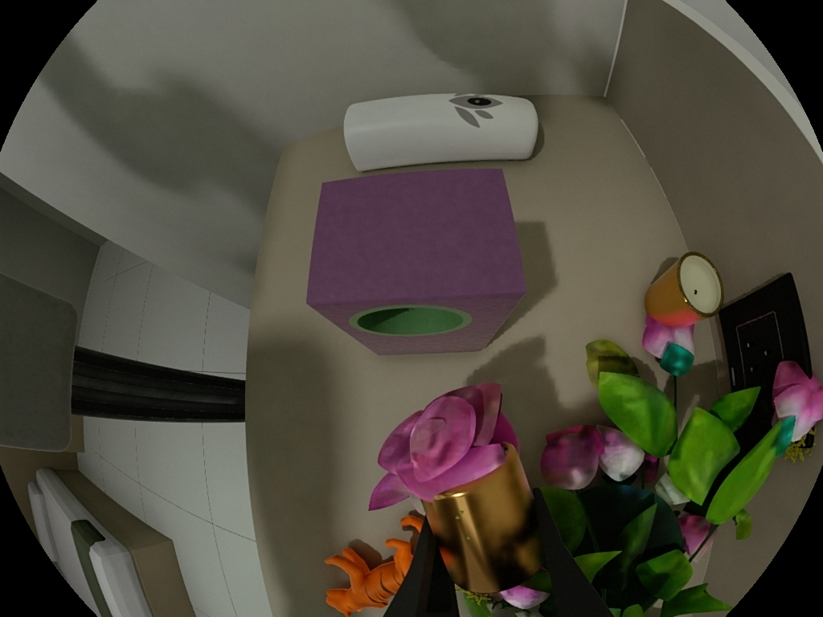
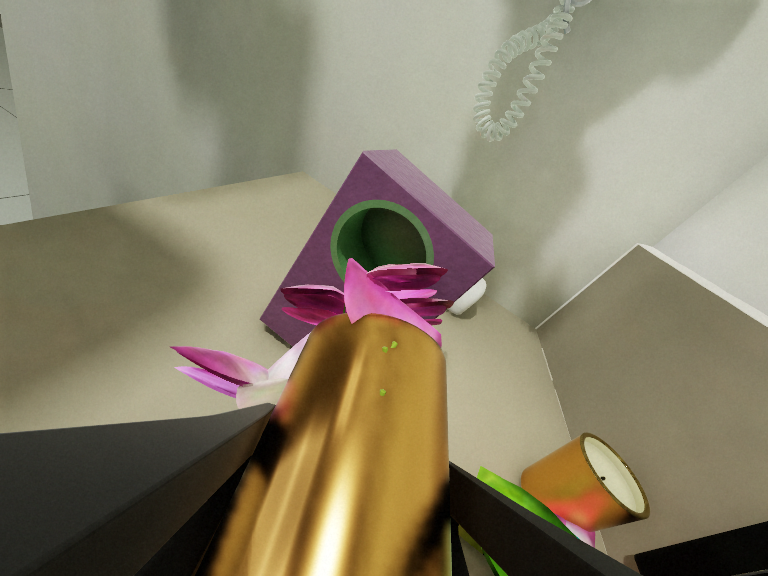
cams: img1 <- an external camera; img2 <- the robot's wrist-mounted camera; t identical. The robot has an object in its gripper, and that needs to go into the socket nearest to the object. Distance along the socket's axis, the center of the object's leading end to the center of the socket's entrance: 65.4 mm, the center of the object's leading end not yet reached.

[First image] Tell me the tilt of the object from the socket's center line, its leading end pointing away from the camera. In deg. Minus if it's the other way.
-11.5
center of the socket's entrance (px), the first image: (410, 323)
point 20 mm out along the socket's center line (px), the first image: (411, 365)
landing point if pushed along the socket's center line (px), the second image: (415, 278)
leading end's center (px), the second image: (376, 352)
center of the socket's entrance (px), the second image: (379, 255)
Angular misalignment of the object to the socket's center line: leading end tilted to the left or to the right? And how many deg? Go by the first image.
left, 17.4 degrees
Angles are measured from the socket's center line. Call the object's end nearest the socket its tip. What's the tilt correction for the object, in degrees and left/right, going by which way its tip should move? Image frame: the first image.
17.4° right
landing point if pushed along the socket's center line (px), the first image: (458, 319)
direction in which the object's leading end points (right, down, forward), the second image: [0.17, -0.71, 0.69]
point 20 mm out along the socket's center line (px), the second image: (366, 268)
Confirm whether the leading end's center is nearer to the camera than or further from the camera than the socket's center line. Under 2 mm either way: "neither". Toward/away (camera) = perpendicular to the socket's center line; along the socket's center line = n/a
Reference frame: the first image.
nearer
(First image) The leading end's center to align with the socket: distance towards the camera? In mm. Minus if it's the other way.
-4
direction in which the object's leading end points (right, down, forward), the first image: [-0.33, -0.94, 0.12]
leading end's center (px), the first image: (463, 462)
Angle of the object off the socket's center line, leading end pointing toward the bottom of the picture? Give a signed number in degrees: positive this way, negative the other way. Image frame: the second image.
-19.5
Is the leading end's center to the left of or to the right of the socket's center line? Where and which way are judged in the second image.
right
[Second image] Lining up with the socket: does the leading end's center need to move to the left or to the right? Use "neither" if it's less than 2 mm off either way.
left
